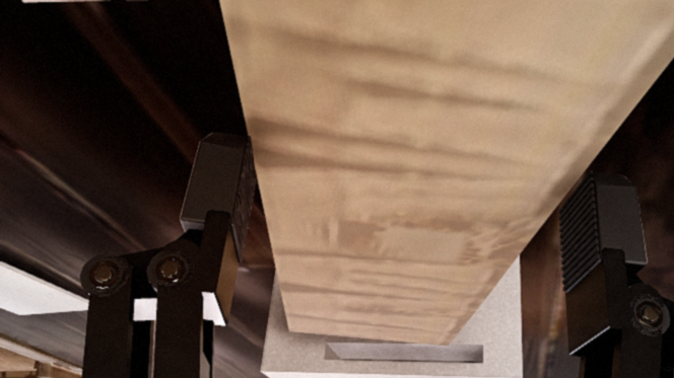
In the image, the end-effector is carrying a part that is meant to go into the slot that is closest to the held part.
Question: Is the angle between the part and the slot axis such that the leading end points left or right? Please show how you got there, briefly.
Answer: Leading end at (369, 335)
50 mm back along its center line: (378, 300)
If it were straight, that would be at (340, 293)
The difference has a component of 37.7 px right
At about 2.95 px/mm, that's 37.7 / 2.95 = 12.8 mm
Its back end leans asin(12.8 / 50) = 15° that way, so its leading end points left
Answer: left
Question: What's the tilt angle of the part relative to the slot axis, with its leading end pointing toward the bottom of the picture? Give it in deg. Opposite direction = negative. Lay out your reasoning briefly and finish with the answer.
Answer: Leading end at (369, 335)
50 mm back along its center line: (378, 300)
If it were straight, that would be at (340, 293)
The difference has a component of 8.3 px toward the bottom of the picture
At about 2.84 px/mm, that's 8.3 / 2.84 = 2.9 mm
Its back end leans asin(2.9 / 50) = 3° that way, so its leading end points toward the top of the picture
Answer: -3
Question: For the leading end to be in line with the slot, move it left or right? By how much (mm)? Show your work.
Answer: Leading end at (369, 335), slot at (402, 352)
Gap along the axis ≈ 24.6 mm
Pushed straight in, it lands at (380, 352)
Its miss has a component of 21.8 px left
Scale that way ≈ 2.28 px/mm
Offset = 21.8 / 2.28 = 9.6 mm
Answer: right, 9.6 mm
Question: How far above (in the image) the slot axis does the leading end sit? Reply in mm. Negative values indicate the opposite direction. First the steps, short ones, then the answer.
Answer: Leading end at (369, 335), slot at (402, 352)
Gap along the axis ≈ 24.6 mm
Pushed straight in, it lands at (380, 352)
Its miss has a component of 1.5 px toward the top of the picture
Scale that way ≈ 2.27 px/mm
Offset = 1.5 / 2.27 = 0.7 mm
Answer: 0.7
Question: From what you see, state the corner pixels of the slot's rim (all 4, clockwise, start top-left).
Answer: (325, 342), (483, 344), (483, 363), (323, 359)
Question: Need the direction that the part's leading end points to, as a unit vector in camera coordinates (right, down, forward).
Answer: [-0.09, 0.39, 0.91]
